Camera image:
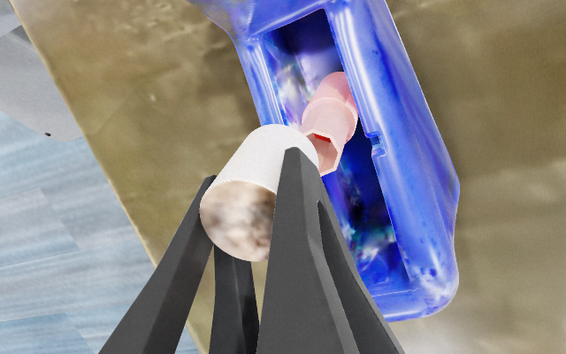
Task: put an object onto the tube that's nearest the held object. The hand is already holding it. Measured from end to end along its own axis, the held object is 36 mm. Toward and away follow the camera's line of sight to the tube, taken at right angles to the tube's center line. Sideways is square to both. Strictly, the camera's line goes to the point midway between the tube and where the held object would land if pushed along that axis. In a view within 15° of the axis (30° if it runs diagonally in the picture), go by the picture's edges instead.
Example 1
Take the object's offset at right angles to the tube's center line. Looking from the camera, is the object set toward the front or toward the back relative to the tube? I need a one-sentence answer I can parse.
It is set toward the front.
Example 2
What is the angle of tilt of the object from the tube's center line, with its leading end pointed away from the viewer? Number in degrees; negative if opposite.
-1
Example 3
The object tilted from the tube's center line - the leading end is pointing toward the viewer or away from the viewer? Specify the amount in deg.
toward, 1 deg
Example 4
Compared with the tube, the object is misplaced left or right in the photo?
Left
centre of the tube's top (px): (315, 153)
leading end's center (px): (279, 160)
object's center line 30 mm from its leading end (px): (252, 211)
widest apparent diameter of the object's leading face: 80 px
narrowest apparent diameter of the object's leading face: 68 px
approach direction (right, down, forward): [0.24, -0.47, 0.85]
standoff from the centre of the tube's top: 31.1 mm
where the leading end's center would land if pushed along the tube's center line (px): (299, 125)
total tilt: 1 deg
